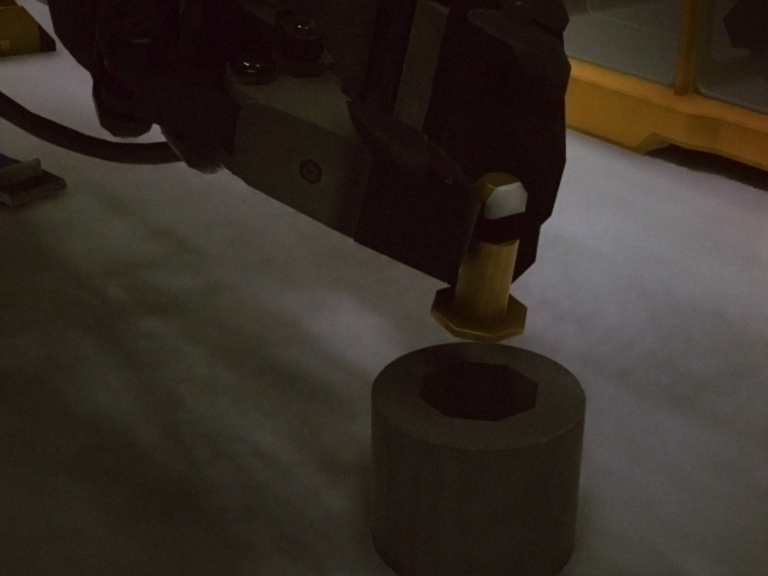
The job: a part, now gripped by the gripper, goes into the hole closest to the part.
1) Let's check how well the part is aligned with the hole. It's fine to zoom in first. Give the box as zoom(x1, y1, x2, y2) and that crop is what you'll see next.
zoom(320, 140, 680, 500)
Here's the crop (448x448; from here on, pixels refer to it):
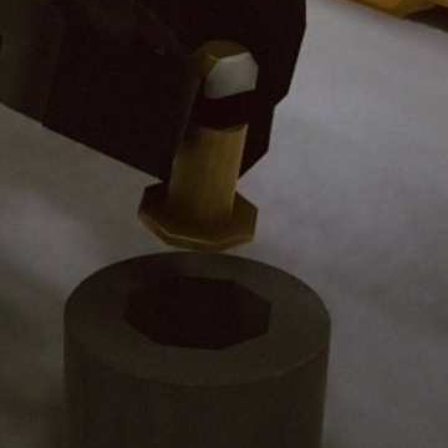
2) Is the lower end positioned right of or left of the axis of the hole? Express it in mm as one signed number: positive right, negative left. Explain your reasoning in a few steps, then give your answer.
Lower end at [196, 220], hole at [197, 311]
Gap along the axis ≈ 13.3 mm
Pushed straight in, it lands at [193, 295]
Its miss has a component of 3.9 px left
Scale that way ≈ 6.4 px/mm
Offset = 3.9 / 6.4 = 0.6 mm
=> -0.6
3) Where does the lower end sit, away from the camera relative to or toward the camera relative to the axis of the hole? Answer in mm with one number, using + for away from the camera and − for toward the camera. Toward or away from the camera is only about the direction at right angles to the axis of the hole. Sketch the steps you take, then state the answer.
Lower end at [196, 220], hole at [197, 311]
Gap along the axis ≈ 13.3 mm
Pushed straight in, it lands at [193, 295]
Its miss has a component of 15.3 px away from the camera
Scale that way ≈ 3.11 px/mm
Offset = 15.3 / 3.11 = 4.9 mm
=> 4.9
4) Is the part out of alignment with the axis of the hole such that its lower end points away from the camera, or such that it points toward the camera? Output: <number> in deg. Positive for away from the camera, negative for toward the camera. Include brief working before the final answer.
If it were straight, the part would be seen about 64° from end-on
It's seen about 58° from end-on
Its top leans 64 - 58 = 6° toward the camera, so its lower end points away from the camera
=> 6
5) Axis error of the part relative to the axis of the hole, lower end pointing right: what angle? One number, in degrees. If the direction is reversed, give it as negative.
-6
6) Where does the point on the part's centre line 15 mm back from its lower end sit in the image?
[211, 136]
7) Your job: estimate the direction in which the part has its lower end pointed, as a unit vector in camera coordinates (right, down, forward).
[-0.11, 0.85, 0.52]
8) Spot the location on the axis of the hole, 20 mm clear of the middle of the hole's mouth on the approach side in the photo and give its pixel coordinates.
[201, 194]
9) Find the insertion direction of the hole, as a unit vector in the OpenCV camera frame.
[0.00, 0.91, 0.42]
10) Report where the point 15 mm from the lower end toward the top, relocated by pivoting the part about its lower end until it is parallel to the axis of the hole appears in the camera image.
[200, 130]
